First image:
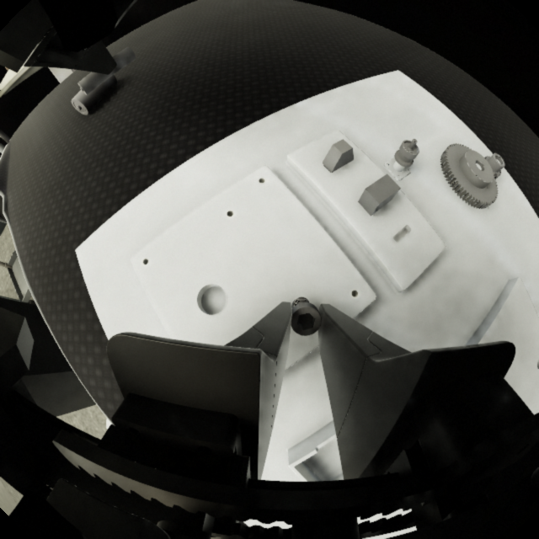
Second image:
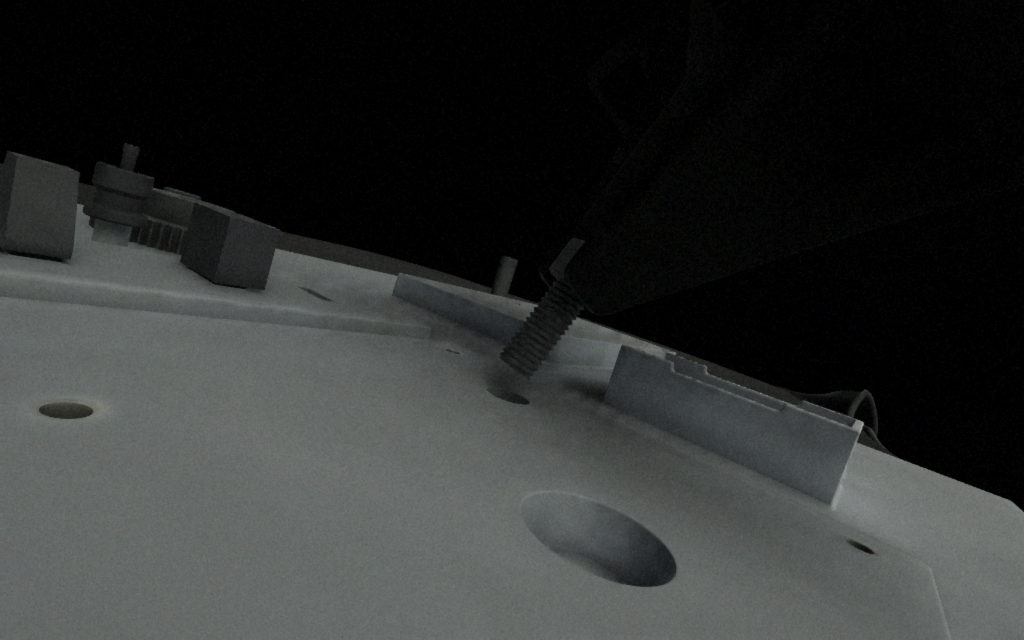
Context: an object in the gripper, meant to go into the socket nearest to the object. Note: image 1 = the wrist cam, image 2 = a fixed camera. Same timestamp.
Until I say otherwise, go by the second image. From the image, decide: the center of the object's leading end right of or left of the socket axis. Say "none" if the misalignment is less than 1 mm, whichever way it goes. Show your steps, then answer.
Leading end at (514, 367), socket at (508, 395)
Gap along the axis ≈ 5.7 mm
Pushed straight in, it lands at (505, 394)
Its miss has a component of 2.6 px left
Scale that way ≈ 4.95 px/mm
Offset = 2.6 / 4.95 = 0.5 mm
Answer: none

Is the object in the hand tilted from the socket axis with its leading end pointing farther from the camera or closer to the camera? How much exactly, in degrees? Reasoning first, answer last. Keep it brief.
If it were straight, the object would be seen about 80° from end-on
It's seen about 86° from end-on
Its top leans 86 - 80 = 6° farther from the camera, so its leading end points closer to the camera
Answer: Closer, 6 degrees
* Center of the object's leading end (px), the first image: (301, 304)
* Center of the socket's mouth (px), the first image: (300, 306)
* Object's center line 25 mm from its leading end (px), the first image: (305, 319)
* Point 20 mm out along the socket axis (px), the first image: (303, 302)
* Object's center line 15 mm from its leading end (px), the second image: (559, 308)
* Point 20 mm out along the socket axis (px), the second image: (538, 300)
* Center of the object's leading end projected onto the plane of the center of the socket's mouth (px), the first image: (300, 305)

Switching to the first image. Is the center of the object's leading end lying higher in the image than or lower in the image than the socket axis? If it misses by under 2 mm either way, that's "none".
none

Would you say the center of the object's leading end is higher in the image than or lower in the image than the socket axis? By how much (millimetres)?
Higher, 0.5 mm
